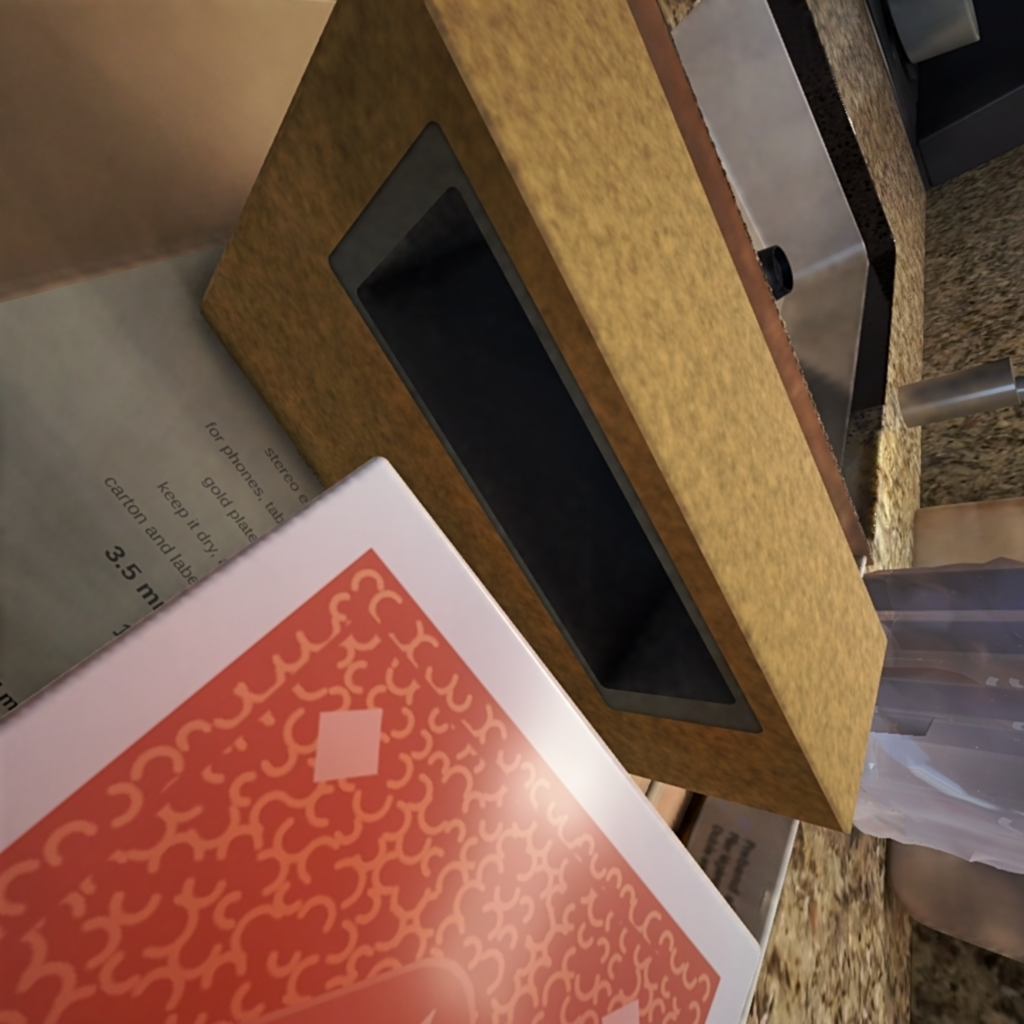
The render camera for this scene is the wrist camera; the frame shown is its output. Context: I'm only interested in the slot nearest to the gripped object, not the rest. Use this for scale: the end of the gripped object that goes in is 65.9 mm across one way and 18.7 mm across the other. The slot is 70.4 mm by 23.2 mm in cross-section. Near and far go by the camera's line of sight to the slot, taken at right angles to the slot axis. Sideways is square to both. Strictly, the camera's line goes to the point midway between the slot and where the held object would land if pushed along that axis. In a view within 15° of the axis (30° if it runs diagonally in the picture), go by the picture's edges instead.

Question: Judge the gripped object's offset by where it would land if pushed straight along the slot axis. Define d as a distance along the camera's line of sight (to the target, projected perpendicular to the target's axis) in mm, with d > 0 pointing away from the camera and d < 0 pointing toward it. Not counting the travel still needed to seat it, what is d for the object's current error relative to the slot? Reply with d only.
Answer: 4.4

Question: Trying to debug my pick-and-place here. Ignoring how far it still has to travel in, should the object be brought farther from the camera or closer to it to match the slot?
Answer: Closer

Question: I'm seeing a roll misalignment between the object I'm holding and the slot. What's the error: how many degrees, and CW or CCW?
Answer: 5° CCW

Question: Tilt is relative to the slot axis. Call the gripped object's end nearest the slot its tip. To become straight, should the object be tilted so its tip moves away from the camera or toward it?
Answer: It should be tilted so its tip moves away from the camera.

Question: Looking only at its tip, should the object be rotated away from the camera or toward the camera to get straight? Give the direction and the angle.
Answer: Away from the camera, 4°

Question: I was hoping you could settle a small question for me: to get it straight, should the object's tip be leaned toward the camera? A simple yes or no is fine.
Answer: No

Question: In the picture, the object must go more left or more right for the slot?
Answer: More left

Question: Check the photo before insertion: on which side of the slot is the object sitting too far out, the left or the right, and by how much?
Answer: The right, 15.7 mm
